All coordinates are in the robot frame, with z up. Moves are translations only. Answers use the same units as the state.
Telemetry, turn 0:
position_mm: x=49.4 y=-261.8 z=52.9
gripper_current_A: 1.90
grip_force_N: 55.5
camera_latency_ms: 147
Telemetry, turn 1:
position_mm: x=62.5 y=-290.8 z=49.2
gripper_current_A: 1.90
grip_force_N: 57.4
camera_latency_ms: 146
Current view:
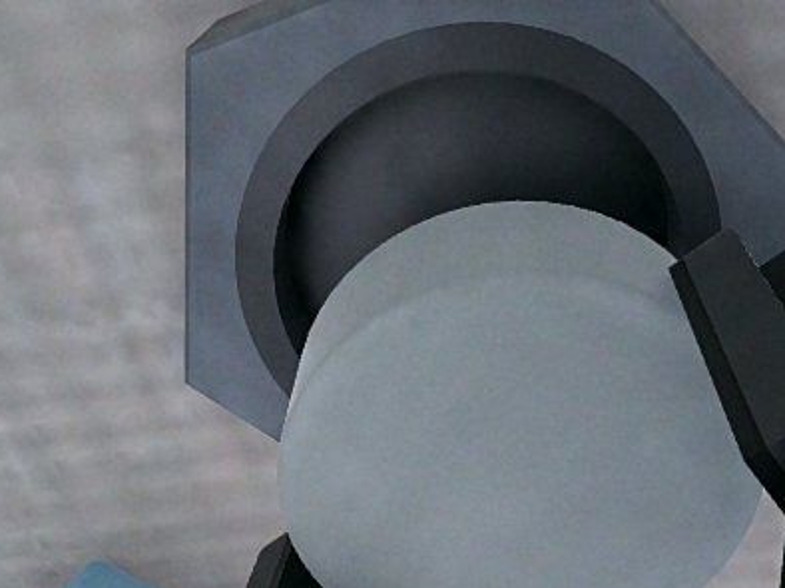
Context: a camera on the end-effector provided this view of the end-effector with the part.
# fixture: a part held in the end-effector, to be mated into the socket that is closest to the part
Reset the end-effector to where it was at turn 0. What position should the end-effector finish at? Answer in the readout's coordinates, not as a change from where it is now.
x=49.4 y=-261.8 z=52.9
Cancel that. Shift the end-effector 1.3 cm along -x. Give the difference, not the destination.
x=-13.0 y=0.0 z=0.0
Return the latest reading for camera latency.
146 ms
